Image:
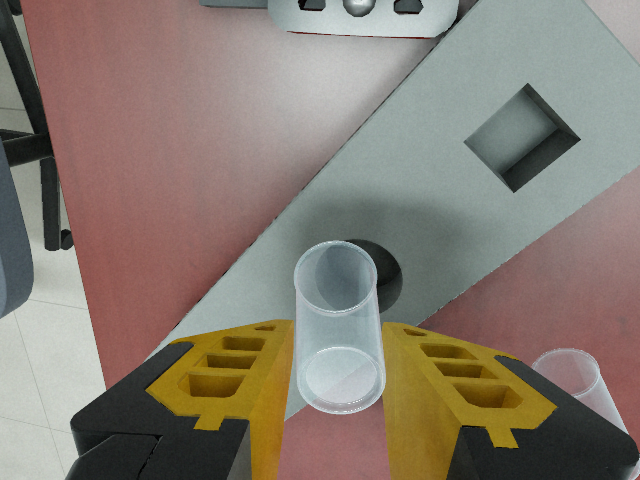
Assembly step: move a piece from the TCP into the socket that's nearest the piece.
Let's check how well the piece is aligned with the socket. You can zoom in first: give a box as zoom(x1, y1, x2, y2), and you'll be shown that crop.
zoom(210, 200, 460, 450)
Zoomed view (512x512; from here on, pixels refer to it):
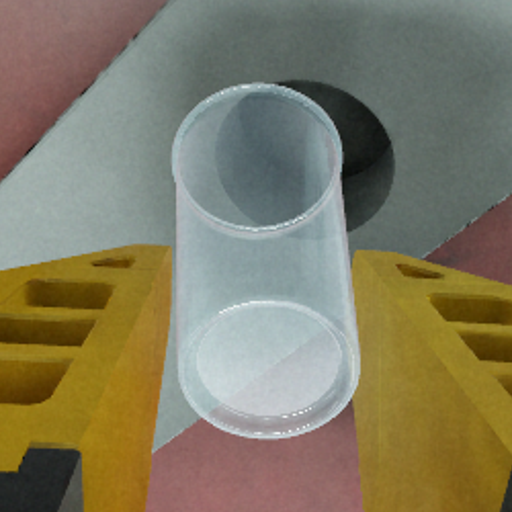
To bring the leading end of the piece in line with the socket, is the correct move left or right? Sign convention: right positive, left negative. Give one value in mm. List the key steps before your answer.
Leading end at (256,159), socket at (303,163)
Gap along the axis ≈ 8.8 mm
Pushed straight in, it lands at (264,138)
Its miss has a component of 44.0 px left
Scale that way ≈ 5.11 px/mm
Offset = 44.0 / 5.11 = 8.6 mm
Final answer: 8.6
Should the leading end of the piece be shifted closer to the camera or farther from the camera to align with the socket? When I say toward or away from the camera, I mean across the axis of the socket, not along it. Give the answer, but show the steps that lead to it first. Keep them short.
Leading end at (256,159), socket at (303,163)
Gap along the axis ≈ 8.8 mm
Pushed straight in, it lands at (264,138)
Its miss has a component of 12.0 px closer to the camera
Scale that way ≈ 4.44 px/mm
Offset = 12.0 / 4.44 = 2.7 mm
Final answer: Farther
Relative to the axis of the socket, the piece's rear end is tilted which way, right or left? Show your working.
Leading end at (256,159)
50 mm back along its center line: (267,344)
If it were straight, that would be at (191,337)
The difference has a component of 74.9 px right
At about 7.5 px/mm, that's 74.9 / 7.5 = 10.0 mm
Its rear end leans asin(10.0 / 50) = 12° that way, so its leading end points left
Final answer: Right
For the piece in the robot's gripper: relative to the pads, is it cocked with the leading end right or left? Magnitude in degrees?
Left, 1°
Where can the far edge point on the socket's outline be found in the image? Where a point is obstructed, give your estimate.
(279,234)
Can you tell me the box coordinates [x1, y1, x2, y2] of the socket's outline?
[214, 80, 394, 239]
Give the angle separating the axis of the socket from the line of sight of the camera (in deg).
30°
